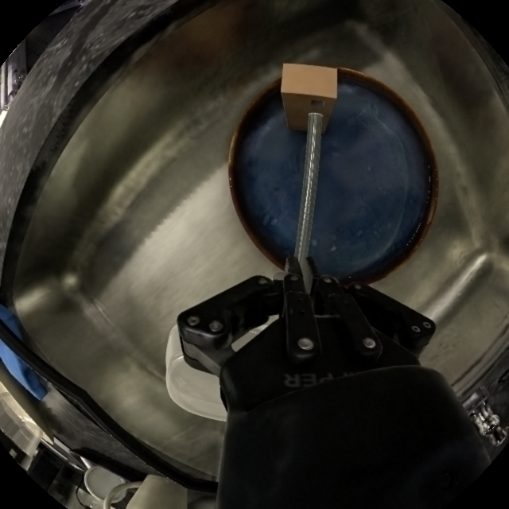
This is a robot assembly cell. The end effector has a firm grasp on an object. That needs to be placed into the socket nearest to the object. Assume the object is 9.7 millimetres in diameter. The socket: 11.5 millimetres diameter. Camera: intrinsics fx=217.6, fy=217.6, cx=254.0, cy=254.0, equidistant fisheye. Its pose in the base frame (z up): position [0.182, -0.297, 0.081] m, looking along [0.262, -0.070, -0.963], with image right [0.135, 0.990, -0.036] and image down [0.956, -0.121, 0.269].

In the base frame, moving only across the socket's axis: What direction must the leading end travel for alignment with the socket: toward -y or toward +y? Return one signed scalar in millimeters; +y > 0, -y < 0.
+1.3

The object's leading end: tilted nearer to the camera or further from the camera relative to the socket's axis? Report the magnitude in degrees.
nearer, 4°

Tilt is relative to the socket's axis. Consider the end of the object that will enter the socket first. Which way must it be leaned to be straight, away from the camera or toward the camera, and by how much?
Away from the camera, 4°

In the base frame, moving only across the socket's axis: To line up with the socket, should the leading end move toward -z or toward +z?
-z

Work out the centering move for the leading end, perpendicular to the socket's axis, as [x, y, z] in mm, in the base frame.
[0.3, 1.3, -6.5]

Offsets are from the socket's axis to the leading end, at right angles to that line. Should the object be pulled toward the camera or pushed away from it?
pushed

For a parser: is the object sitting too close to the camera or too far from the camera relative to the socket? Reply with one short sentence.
It is too close to the camera.

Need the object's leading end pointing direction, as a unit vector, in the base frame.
[-0.98, 0.21, 0.07]

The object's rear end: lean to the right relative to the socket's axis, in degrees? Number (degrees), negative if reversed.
+1
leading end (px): [315, 114]
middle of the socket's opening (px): [315, 114]
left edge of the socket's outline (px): [307, 114]
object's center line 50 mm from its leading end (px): [310, 181]
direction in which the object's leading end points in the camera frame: [0.07, -0.94, -0.34]
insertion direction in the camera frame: [0.10, -0.96, -0.27]
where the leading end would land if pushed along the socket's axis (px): [315, 111]
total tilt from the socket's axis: 4°
